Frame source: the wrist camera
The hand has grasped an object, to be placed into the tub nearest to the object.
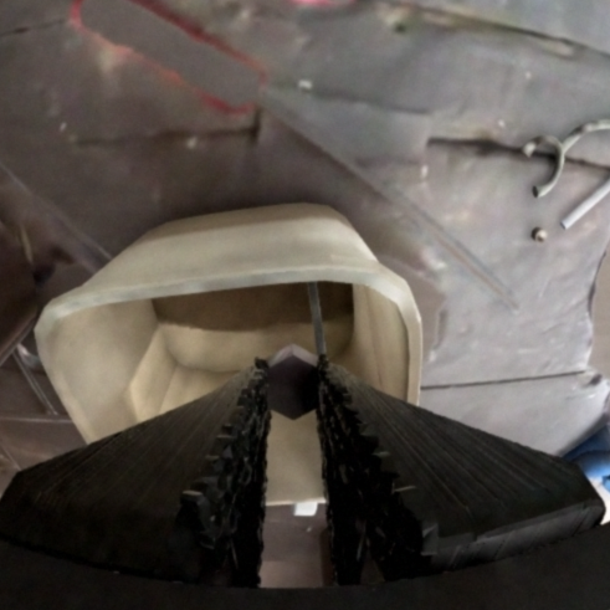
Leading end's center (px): (292, 374)
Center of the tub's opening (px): (230, 423)
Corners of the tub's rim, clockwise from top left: (25, 311), (411, 267), (397, 485), (132, 498)
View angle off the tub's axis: 48 degrees
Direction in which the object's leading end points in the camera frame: [-0.02, -0.14, 0.99]
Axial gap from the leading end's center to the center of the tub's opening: 4.0 mm
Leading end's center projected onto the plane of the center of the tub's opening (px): (292, 365)
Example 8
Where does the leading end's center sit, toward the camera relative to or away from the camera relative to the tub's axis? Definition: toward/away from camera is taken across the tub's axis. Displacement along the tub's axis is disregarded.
Toward
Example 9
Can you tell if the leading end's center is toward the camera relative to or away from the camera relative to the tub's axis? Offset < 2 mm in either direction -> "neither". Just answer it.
Toward
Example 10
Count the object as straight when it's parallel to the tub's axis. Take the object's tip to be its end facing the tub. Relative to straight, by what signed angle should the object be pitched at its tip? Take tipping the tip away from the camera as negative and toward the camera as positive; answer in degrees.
+18°
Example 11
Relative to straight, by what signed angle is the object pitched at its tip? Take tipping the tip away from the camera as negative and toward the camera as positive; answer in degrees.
-18°
